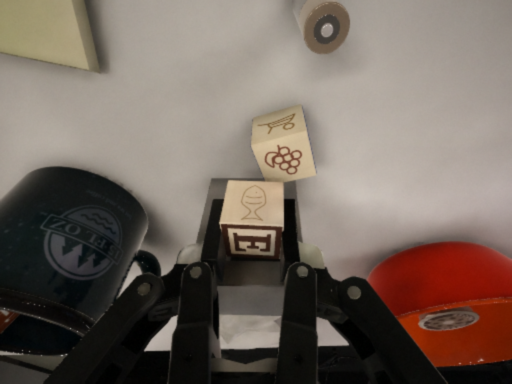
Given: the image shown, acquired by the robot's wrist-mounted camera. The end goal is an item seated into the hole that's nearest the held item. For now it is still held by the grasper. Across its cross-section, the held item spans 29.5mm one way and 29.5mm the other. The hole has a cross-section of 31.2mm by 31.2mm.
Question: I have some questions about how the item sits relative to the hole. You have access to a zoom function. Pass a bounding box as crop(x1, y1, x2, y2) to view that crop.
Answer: crop(210, 160, 340, 290)
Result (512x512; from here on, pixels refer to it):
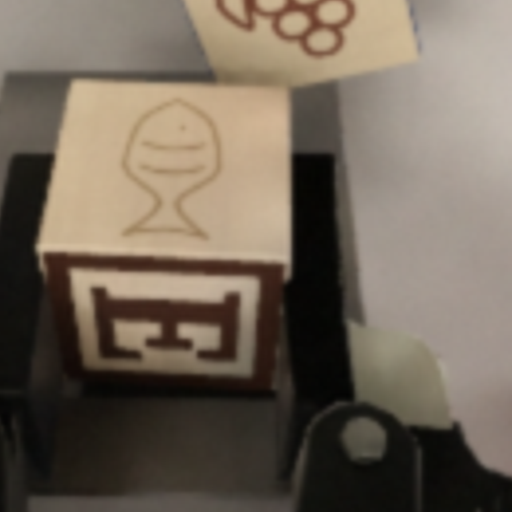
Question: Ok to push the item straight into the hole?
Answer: Yes. It's lined up and straight, so push it straight in.
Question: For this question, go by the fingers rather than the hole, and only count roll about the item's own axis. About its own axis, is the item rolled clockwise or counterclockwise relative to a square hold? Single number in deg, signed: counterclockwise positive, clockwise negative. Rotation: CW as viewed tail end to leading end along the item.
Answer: -1.8
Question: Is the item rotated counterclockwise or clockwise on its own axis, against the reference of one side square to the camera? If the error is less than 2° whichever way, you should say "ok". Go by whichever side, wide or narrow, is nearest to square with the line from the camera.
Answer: clockwise
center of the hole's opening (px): (179, 302)
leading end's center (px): (175, 297)
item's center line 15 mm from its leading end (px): (174, 233)
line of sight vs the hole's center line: 35.8°
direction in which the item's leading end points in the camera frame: [0.01, 0.70, 0.71]
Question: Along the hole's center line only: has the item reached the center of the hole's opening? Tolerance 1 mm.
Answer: yes
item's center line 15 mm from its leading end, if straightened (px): (172, 231)
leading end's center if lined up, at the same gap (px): (179, 300)
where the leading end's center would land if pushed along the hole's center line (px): (176, 300)
